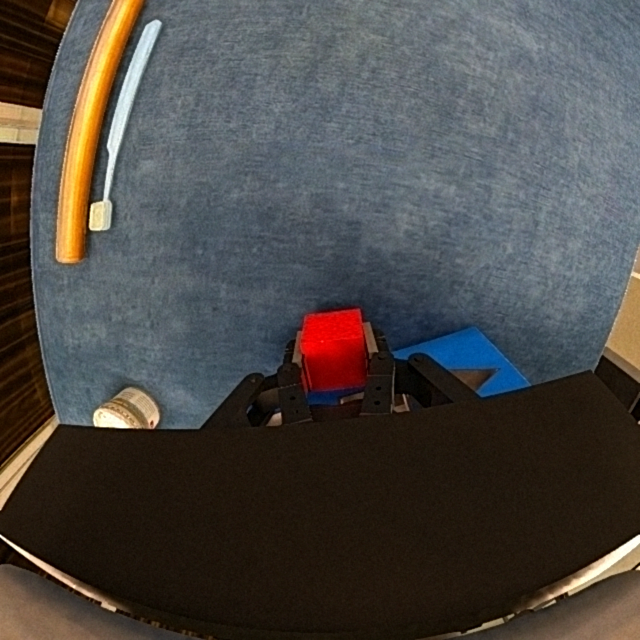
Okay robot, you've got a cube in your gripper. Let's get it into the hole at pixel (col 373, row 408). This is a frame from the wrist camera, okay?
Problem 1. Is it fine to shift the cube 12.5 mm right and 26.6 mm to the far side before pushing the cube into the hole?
No. That move goes the wrong way. Swing the cube's tail end 9° left and 8° to the far side, pivoting on its leading end. Move the cube 12.5 mm right and 26.6 mm to the near side. Then guide it straight in.
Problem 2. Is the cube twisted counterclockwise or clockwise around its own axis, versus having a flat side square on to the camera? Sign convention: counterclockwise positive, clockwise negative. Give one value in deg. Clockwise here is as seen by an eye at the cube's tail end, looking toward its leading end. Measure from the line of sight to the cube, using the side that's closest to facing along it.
-5
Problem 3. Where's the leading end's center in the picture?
(339, 371)
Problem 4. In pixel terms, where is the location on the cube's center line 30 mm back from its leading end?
(333, 331)
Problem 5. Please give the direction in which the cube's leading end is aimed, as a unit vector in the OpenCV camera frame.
[0.16, 0.88, 0.45]
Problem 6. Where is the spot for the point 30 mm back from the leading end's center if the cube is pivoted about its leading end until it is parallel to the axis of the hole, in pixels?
(324, 331)
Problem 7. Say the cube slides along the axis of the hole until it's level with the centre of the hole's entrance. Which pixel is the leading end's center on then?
(346, 392)
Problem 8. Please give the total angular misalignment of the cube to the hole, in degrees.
12°
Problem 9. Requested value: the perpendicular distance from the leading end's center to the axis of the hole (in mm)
29.4 mm
